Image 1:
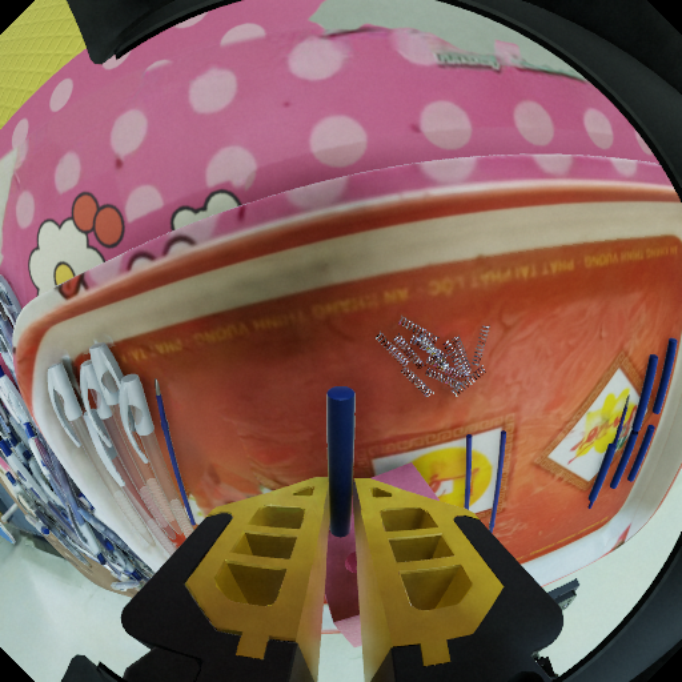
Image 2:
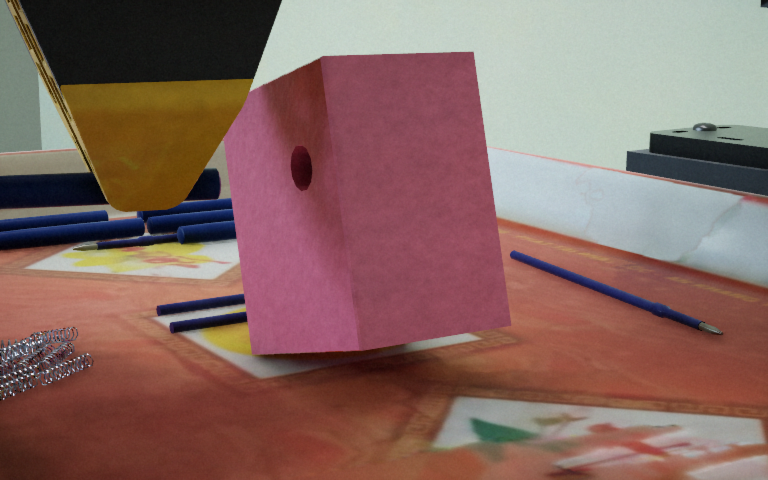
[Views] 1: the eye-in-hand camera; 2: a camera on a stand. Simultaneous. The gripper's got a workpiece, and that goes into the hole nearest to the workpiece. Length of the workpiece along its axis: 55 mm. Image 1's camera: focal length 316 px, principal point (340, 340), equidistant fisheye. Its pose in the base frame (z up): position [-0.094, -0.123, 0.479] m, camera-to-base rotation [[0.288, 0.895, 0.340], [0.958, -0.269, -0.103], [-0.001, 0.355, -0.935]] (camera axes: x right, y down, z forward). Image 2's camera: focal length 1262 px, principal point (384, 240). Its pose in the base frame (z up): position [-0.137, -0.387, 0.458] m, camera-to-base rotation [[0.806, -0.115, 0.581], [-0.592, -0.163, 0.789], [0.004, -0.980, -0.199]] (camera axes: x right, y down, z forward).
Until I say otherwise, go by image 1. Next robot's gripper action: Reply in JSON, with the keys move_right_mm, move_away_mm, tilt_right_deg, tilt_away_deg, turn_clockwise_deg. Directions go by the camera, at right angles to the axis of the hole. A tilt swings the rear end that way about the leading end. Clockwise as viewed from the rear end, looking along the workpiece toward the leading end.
{"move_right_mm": 2.1, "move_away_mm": -2.2, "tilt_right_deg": -11, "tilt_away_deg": 4, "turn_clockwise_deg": 0}
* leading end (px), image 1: (340, 529)
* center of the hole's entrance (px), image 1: (358, 561)
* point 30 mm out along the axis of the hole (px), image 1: (342, 518)
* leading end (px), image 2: (218, 183)
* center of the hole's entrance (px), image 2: (301, 167)
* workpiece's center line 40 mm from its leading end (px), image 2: (26, 191)
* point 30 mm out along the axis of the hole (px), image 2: (176, 177)
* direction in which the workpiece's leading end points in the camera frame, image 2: [0.94, -0.06, 0.33]
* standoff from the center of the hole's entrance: 21.5 mm
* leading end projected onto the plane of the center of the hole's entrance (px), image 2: (306, 176)
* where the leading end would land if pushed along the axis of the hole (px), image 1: (351, 559)
